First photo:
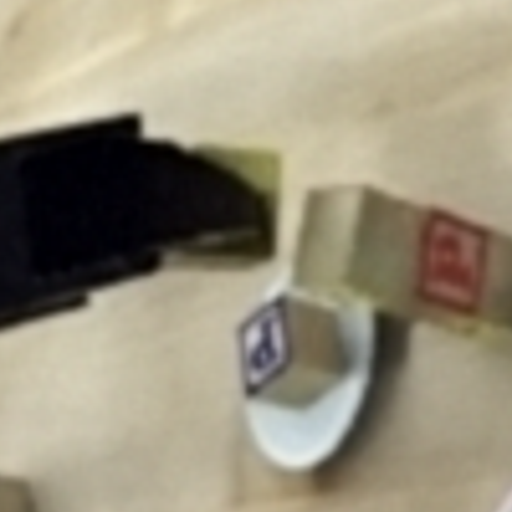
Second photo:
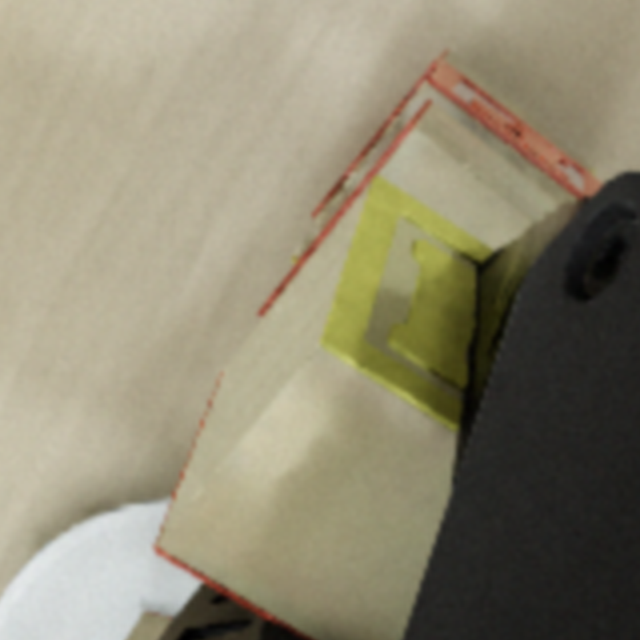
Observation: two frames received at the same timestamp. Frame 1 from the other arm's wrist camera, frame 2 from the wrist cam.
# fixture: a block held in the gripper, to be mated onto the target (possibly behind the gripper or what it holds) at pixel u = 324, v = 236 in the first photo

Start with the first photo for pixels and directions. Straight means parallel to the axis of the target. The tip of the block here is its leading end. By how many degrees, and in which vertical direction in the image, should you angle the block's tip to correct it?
14° down

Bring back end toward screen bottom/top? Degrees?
Toward screen top, 14°

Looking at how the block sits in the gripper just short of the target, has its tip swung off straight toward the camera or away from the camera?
Its tip has swung 16° toward the camera.

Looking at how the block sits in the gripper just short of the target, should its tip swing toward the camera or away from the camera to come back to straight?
Its tip should swing 16° away from the camera.
